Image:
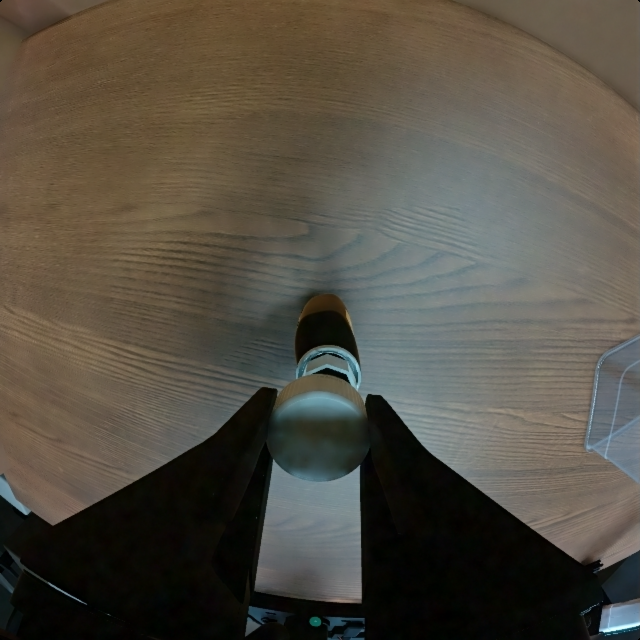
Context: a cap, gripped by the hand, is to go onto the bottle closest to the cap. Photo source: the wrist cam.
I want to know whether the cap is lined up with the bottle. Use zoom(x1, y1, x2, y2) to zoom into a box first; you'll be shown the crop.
zoom(240, 310, 410, 480)
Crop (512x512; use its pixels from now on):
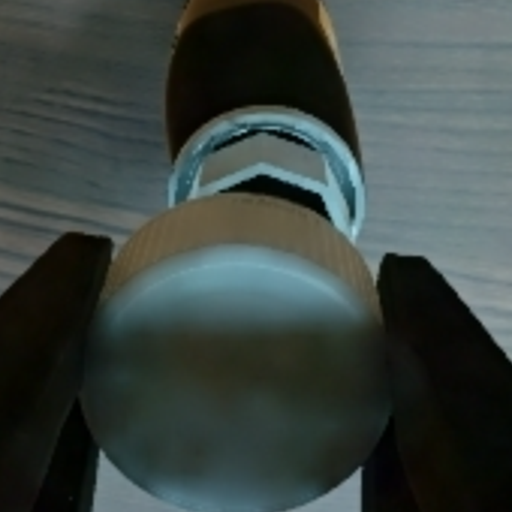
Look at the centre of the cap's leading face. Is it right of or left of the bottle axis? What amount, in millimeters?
2.6 mm left
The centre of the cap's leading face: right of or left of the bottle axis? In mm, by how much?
2.6 mm left
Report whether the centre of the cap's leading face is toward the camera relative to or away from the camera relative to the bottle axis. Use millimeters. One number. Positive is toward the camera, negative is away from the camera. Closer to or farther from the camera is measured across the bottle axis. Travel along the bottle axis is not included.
5.3
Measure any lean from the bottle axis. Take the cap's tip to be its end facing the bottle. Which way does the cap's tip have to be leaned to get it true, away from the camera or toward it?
Toward
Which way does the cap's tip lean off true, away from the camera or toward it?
Away
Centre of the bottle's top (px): (264, 246)
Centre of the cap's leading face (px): (239, 325)
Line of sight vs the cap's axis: 25°
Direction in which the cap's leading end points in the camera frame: [0.02, -0.11, 0.99]
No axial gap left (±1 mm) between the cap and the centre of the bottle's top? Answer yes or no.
No
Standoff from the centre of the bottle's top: 30.1 mm
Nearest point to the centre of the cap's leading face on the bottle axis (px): (262, 368)
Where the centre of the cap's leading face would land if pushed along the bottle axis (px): (246, 209)
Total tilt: 7°
